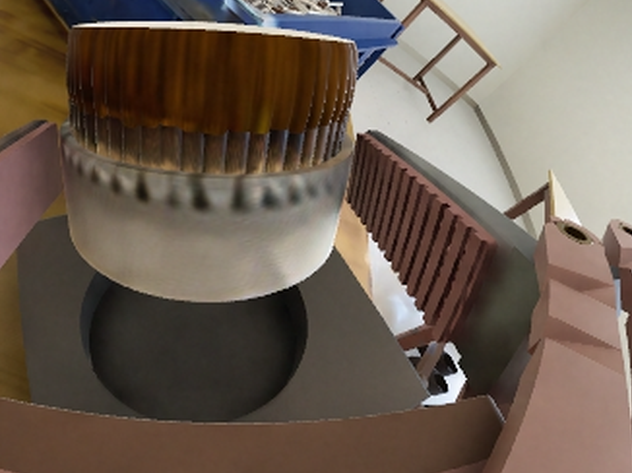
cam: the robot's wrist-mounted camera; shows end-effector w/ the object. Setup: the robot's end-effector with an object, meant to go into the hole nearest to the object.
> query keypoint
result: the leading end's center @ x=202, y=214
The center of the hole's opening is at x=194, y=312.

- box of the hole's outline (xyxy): [80, 226, 307, 425]
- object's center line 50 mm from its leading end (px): x=211, y=49
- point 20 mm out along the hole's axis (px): x=197, y=283
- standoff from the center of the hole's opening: 38 mm
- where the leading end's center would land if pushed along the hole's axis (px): x=197, y=281
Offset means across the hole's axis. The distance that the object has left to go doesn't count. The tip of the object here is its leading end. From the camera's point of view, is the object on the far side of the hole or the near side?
The far side
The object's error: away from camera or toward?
Away from the camera.
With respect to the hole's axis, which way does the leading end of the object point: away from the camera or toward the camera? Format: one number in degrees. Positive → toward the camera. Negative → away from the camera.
+17
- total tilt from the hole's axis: 17 deg
